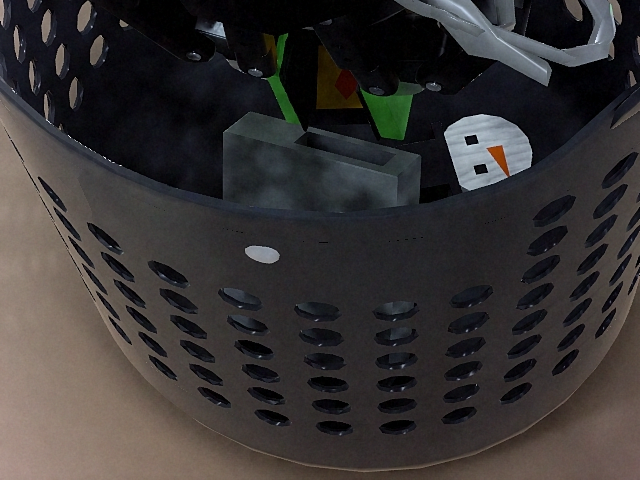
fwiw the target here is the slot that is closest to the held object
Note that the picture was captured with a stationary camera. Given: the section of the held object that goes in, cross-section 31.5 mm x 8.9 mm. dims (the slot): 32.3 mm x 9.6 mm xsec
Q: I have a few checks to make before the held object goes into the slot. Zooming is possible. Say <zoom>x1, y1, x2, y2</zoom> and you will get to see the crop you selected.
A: <zoom>260, 30, 450, 220</zoom>
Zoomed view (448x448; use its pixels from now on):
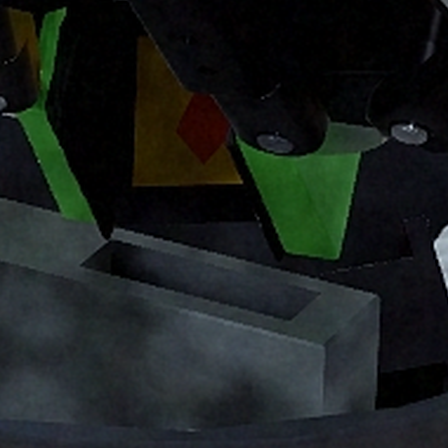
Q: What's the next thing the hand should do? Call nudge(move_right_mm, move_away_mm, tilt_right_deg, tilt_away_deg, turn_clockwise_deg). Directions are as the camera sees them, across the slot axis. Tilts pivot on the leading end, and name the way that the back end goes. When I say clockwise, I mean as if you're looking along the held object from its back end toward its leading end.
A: nudge(0.6, 0.1, -1, 0, 35)
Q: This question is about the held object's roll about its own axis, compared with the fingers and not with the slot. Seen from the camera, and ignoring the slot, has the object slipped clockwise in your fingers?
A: No
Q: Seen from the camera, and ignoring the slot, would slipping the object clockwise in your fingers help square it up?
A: Yes
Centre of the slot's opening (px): (199,279)
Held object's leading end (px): (197,211)
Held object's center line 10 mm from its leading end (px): (200,144)
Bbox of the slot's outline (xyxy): [78, 238, 321, 321]
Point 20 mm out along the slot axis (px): (203,146)
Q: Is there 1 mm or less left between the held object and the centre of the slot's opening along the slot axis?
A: No
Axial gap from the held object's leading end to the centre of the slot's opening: 10 mm
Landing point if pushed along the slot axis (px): (195,279)
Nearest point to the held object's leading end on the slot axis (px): (201,211)
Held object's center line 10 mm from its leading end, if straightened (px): (199,145)
